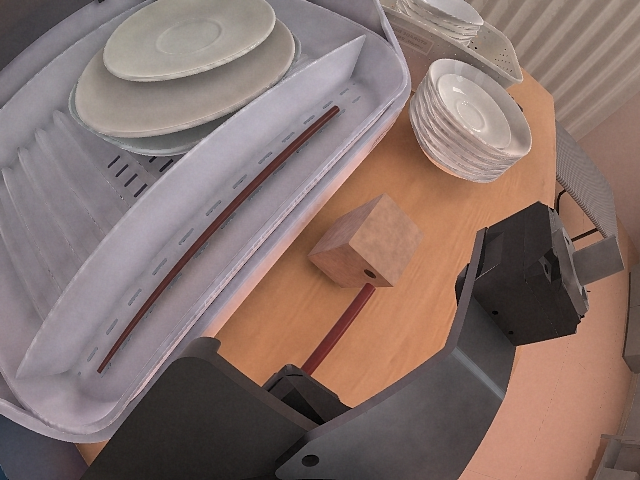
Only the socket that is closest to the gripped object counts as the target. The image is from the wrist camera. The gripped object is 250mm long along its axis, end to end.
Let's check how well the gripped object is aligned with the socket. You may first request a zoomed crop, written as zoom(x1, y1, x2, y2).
zoom(320, 250, 420, 350)
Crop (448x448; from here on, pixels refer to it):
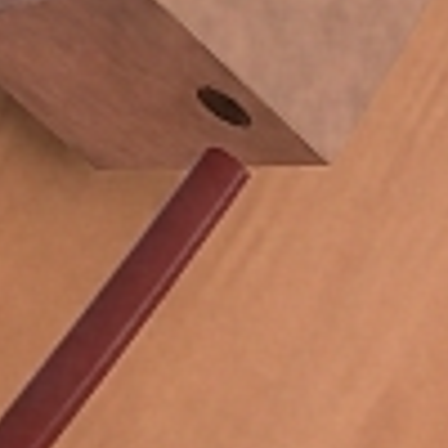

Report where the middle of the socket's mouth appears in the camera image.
(224, 107)

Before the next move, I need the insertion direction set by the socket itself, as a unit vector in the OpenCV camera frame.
[0.58, -0.73, 0.36]

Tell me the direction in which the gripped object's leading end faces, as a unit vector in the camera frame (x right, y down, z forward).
[0.61, -0.72, 0.34]

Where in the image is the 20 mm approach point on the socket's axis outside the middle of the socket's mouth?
(133, 239)

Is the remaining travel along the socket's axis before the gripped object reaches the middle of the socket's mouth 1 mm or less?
no

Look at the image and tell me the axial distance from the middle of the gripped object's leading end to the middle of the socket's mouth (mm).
6

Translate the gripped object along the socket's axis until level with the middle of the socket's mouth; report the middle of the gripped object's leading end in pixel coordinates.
(255, 121)
